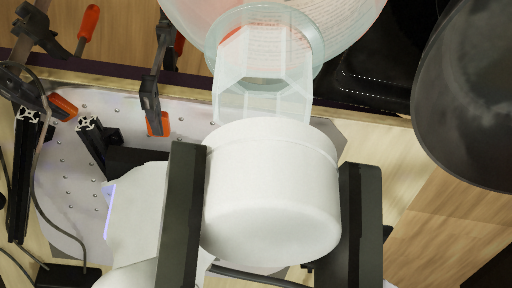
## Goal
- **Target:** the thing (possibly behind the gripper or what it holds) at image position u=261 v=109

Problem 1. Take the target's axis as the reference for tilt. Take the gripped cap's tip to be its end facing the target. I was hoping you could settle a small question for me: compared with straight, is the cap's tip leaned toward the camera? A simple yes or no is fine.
Yes
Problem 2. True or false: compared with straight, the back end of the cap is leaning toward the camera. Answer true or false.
false
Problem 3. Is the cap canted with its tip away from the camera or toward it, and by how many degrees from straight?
Tip toward the camera, 4°
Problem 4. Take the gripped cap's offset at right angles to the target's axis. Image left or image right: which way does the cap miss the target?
Image right
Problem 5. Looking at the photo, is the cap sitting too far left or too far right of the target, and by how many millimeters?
Too far right, 1.8 mm
